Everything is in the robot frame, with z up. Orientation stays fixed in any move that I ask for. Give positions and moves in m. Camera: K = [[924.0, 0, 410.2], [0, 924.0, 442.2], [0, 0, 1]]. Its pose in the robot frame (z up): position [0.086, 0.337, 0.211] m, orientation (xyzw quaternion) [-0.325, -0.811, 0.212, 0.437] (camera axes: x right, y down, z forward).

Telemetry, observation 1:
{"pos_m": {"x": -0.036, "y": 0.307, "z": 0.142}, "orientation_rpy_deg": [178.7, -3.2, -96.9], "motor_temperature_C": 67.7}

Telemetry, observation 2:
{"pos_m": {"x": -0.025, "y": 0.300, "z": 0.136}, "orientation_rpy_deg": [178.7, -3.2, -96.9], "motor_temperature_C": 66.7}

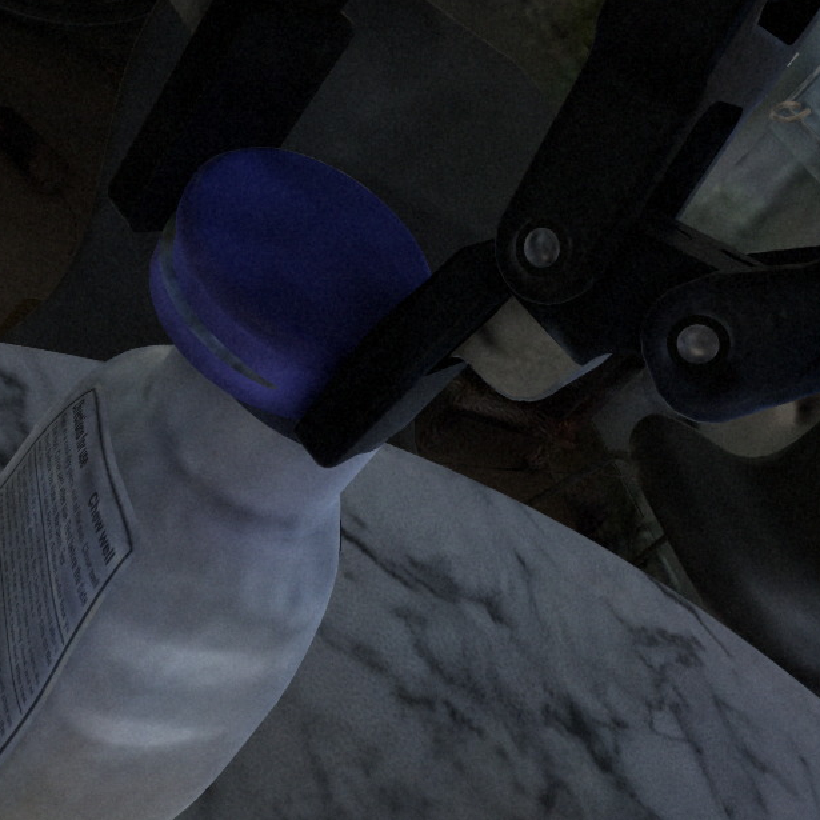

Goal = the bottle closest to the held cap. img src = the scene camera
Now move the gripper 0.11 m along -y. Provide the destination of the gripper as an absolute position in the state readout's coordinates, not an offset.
{"x": -0.025, "y": 0.190, "z": 0.136}
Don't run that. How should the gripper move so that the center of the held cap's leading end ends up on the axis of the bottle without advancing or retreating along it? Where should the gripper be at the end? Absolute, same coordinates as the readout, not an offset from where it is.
{"x": -0.026, "y": 0.307, "z": 0.136}
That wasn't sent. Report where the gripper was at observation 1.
{"x": -0.036, "y": 0.307, "z": 0.142}
